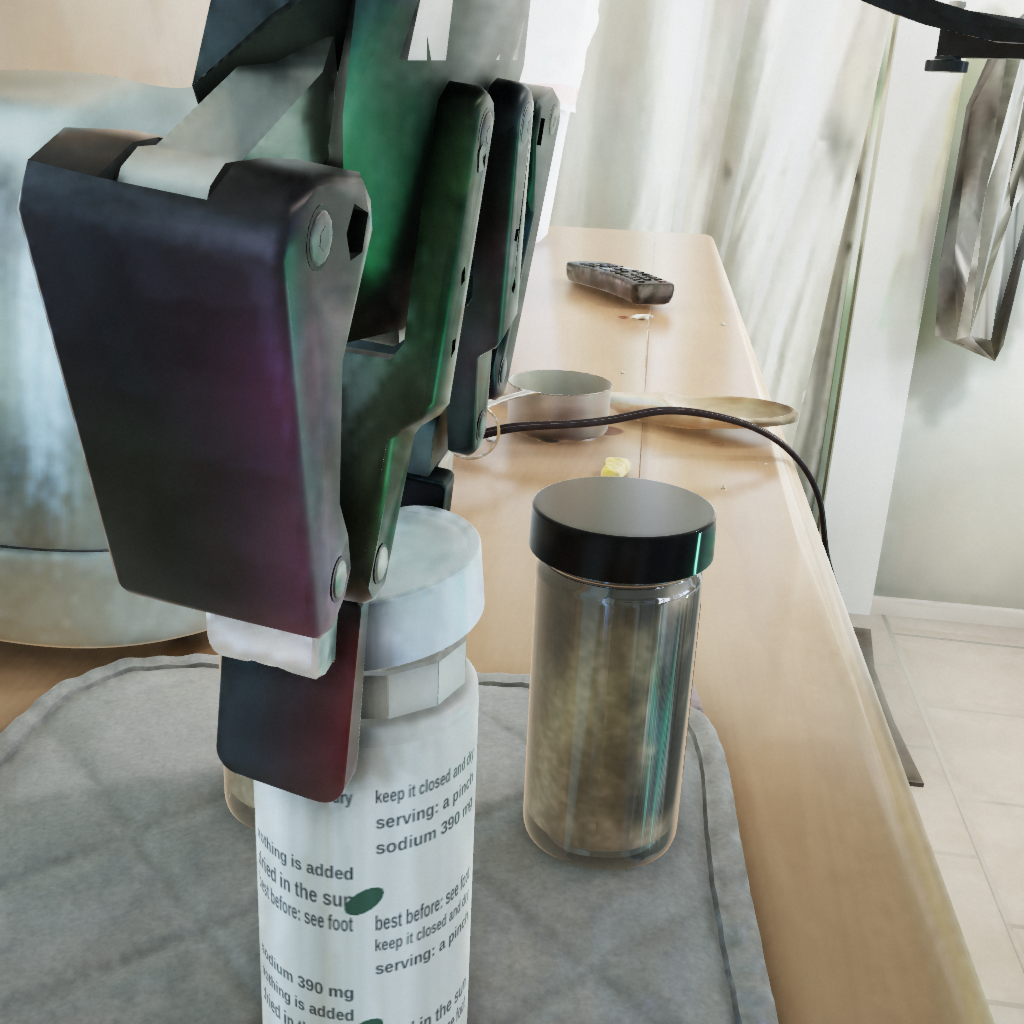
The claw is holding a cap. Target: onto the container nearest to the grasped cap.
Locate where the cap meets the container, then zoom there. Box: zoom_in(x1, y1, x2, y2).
zoom_in(160, 470, 500, 810)
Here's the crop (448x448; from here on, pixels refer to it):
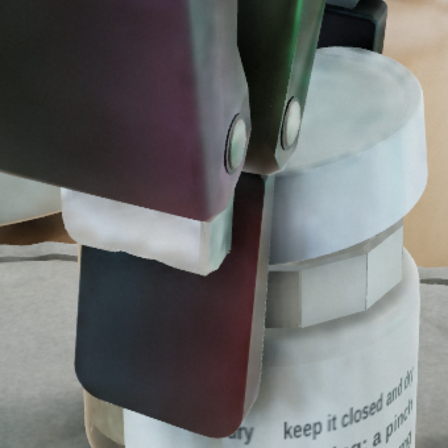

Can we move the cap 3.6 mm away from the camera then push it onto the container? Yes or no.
No. Swing the cap's top 5 degrees right and 2 degrees away from the camera, pivoting on its lower end. Then make that move, and guide it straight on.
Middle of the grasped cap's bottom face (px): [267, 185]
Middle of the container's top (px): [271, 207]
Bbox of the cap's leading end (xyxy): [104, 116, 426, 269]
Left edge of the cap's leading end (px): [104, 200]
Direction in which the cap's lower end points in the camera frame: [0.04, 0.92, 0.39]
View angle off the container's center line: 64 degrees
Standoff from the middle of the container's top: 4.9 mm
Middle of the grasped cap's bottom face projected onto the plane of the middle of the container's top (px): [267, 219]
